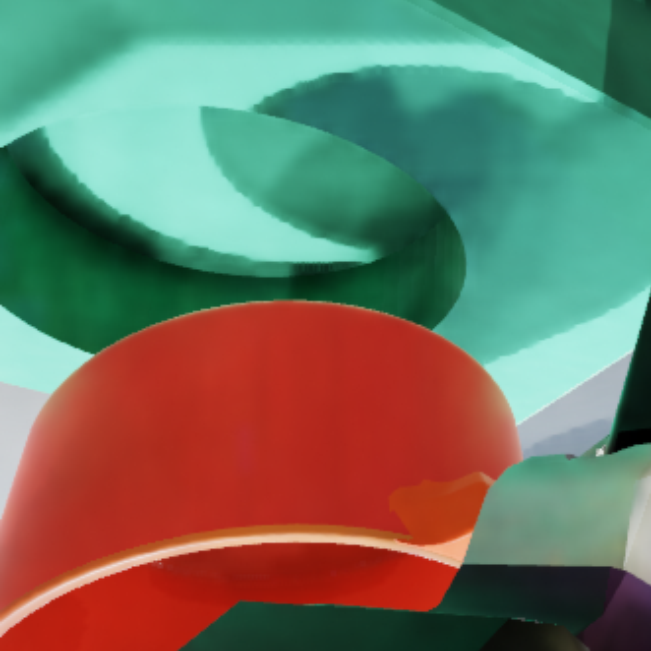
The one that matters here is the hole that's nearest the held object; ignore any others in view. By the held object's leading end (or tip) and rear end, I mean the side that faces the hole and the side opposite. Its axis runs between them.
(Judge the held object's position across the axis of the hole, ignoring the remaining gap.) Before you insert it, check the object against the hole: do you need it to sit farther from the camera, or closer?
Closer
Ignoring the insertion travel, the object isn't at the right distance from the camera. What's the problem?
It's too far from the camera.
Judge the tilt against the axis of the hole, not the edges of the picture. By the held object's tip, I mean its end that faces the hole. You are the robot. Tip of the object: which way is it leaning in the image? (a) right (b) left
b
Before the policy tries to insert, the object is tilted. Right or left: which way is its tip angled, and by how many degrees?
Left, 2 degrees
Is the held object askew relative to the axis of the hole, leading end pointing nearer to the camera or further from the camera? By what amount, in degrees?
12° further
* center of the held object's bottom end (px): [287, 448]
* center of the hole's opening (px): [225, 266]
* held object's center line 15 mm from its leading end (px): [281, 551]
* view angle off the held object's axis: 53°
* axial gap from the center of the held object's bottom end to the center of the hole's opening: 22.0 mm
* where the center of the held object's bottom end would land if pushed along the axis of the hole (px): [304, 305]
